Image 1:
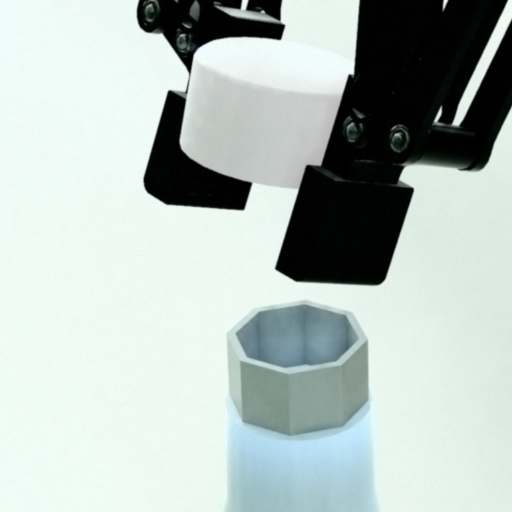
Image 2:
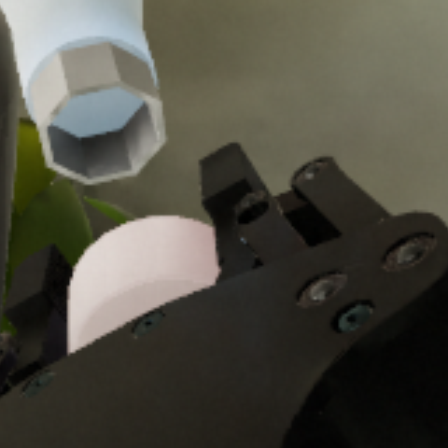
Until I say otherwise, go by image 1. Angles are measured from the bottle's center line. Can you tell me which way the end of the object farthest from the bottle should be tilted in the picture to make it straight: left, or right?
Left
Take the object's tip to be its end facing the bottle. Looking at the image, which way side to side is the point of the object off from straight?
Left
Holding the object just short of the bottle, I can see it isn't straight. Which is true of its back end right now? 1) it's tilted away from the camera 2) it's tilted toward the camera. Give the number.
1
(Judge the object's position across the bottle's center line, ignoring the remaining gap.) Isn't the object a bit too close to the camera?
Yes
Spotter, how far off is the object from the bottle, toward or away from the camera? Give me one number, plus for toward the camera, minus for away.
+3.7 mm
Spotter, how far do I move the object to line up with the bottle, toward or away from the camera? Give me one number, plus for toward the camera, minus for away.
-3.7 mm
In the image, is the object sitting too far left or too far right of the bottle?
Left
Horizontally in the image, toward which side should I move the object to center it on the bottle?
The right.
